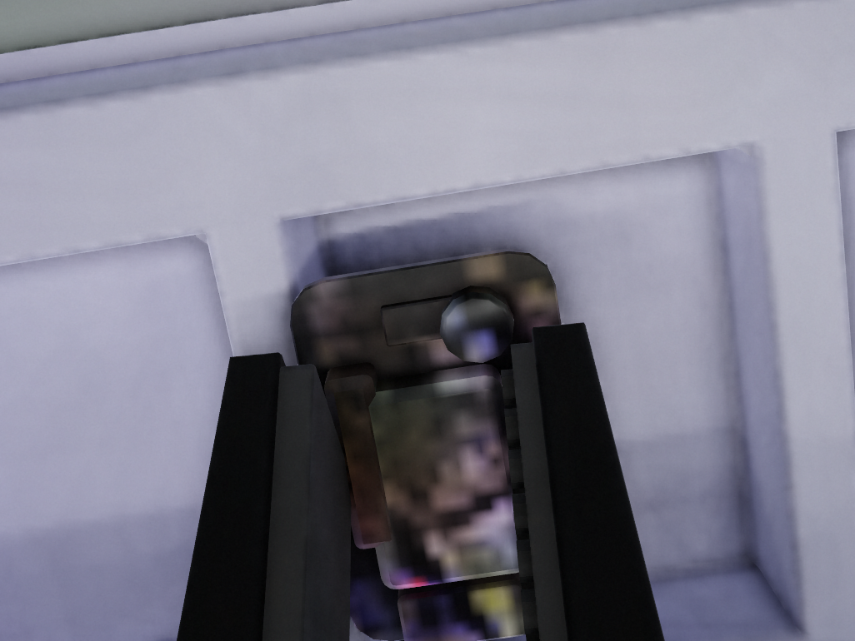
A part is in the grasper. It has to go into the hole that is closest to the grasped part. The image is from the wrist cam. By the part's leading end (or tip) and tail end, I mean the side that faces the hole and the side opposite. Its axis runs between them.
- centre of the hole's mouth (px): (553, 438)
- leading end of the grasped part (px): (447, 449)
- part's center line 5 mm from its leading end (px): (448, 470)
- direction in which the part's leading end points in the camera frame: [0.03, -0.23, 0.97]
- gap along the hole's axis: 2.4 mm
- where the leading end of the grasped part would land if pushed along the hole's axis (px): (447, 439)
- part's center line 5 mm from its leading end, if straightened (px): (448, 472)

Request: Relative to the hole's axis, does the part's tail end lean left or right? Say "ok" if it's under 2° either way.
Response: ok

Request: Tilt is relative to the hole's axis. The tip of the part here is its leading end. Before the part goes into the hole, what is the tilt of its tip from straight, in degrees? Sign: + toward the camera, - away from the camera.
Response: -3°

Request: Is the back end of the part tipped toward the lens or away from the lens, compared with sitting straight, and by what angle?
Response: Toward the lens, 3°

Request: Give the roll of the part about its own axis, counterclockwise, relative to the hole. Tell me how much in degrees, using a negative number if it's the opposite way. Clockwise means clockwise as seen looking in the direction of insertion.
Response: 0

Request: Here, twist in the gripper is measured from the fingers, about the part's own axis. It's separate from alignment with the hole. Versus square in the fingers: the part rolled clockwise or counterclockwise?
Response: counterclockwise
